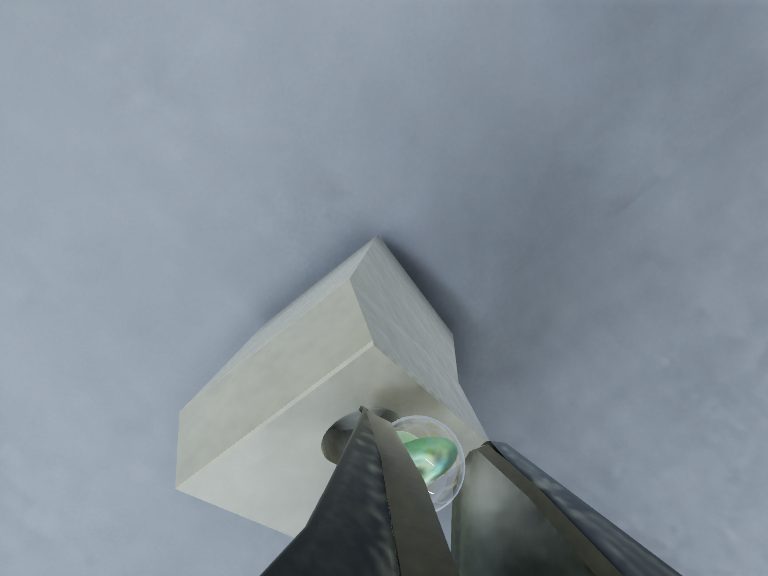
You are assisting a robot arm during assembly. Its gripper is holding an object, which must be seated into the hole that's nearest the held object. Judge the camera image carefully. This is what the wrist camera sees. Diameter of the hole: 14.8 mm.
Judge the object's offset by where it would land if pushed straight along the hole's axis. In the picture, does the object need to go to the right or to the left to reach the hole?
It needs to go to the left.

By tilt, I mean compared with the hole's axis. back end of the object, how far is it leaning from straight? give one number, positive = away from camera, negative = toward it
+4°

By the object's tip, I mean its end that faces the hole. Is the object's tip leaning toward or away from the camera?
It's leaning toward the camera.

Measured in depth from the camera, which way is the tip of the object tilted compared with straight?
Toward the camera

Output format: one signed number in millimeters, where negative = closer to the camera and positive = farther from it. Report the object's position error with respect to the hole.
-5.8
